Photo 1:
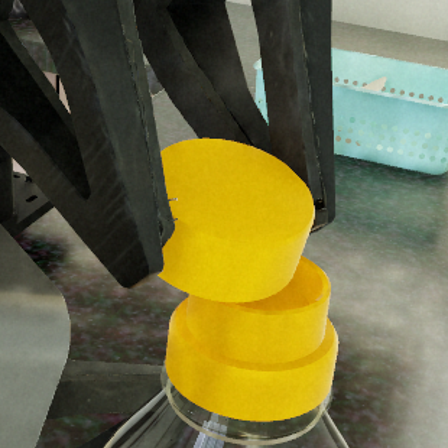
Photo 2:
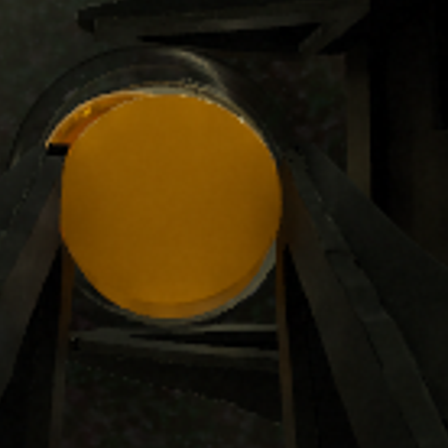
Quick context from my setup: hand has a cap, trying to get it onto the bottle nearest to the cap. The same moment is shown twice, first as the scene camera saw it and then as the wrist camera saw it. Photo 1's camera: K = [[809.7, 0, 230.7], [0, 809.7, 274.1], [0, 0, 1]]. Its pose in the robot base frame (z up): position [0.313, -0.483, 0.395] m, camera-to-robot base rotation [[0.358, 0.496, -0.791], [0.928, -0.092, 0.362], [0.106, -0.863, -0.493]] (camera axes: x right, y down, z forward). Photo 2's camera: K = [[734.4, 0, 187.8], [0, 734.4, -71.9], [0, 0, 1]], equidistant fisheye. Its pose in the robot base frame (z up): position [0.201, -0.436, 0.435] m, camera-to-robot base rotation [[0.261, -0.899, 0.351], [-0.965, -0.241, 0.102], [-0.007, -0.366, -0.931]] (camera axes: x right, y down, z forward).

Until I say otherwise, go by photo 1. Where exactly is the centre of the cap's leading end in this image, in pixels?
(215, 243)
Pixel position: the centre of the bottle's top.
(262, 275)
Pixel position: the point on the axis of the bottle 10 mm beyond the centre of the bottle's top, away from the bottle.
(269, 225)
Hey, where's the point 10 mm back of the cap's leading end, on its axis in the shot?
(229, 199)
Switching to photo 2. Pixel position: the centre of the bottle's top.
(123, 182)
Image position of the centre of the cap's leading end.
(169, 217)
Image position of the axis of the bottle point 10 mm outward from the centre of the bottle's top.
(116, 180)
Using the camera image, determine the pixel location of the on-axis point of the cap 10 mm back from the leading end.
(168, 200)
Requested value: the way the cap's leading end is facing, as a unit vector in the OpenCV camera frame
[-0.01, 0.58, 0.81]
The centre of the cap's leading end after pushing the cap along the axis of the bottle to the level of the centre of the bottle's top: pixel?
(171, 217)
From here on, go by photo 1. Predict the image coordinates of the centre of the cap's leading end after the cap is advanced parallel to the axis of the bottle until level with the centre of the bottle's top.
(212, 270)
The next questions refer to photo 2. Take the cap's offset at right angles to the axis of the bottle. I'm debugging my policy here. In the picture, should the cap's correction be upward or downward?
Upward
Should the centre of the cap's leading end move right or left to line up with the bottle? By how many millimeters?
Left, 7 mm
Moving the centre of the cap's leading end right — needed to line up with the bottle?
No
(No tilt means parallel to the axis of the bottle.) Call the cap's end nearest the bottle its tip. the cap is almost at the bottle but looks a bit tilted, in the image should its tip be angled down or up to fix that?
its tip should be angled up.
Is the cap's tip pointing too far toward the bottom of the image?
Yes
